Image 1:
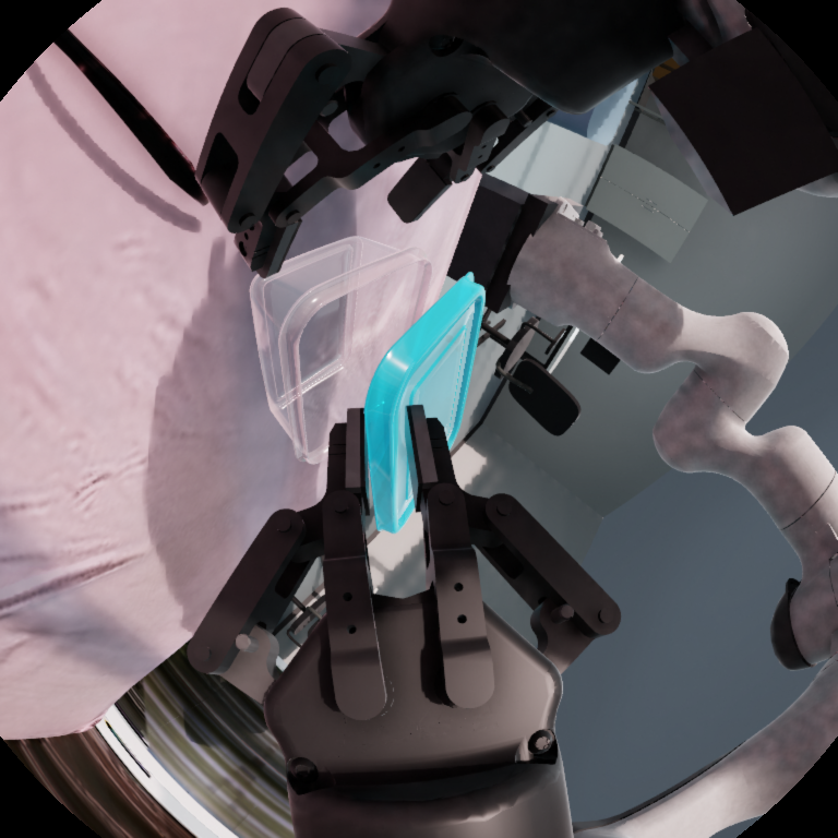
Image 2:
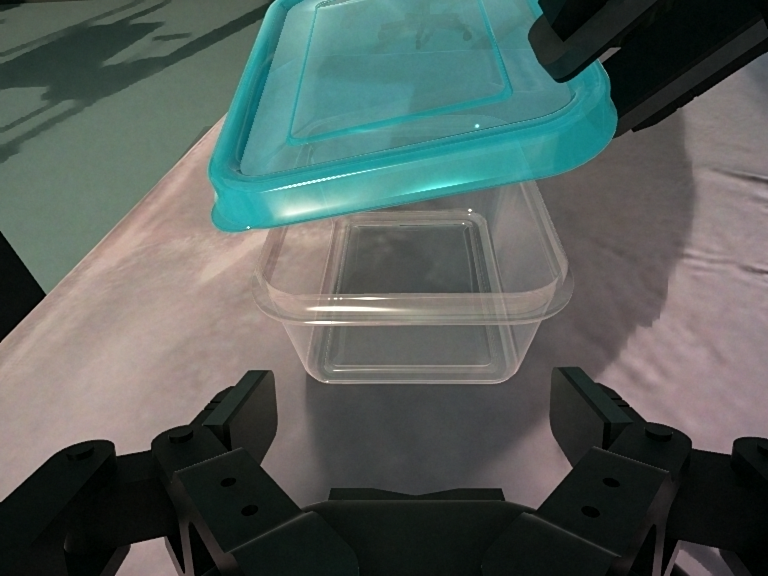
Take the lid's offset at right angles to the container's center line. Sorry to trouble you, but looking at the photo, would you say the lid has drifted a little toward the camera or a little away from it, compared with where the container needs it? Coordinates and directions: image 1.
away

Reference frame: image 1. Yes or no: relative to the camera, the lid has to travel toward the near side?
Yes

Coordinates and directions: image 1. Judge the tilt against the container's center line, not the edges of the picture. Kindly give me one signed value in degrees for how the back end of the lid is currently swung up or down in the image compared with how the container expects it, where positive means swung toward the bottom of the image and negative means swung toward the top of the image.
-14°

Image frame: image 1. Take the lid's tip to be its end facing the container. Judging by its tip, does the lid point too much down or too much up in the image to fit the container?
down

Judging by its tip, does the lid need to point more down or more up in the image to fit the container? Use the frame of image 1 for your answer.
up
